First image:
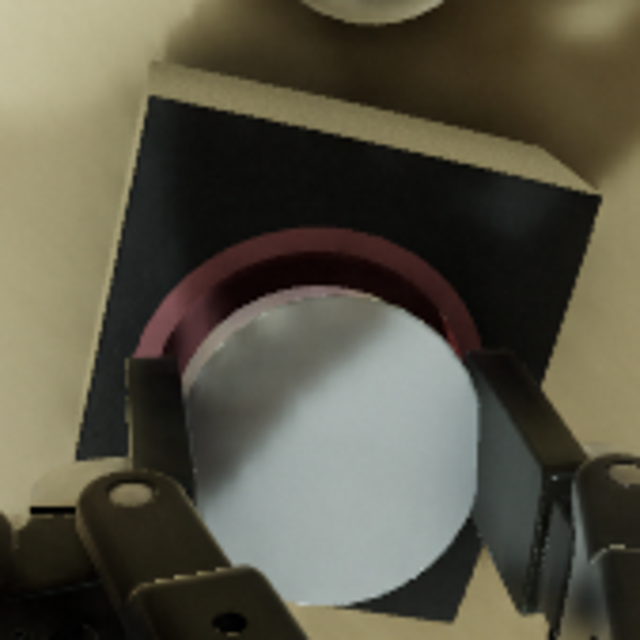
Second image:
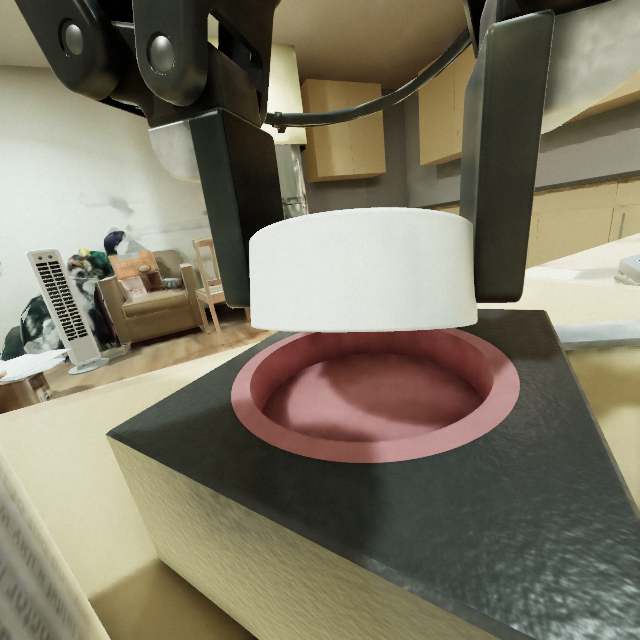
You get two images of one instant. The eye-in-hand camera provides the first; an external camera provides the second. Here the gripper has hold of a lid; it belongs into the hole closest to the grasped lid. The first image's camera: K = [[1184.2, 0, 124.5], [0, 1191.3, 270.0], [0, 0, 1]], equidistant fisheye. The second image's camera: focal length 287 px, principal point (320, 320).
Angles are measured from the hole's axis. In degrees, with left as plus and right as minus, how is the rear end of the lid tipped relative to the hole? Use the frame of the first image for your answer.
-5°

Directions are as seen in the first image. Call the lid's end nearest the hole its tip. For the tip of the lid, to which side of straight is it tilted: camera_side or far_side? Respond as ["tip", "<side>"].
["tip", "far_side"]

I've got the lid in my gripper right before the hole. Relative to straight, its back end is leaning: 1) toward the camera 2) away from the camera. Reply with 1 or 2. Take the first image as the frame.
1
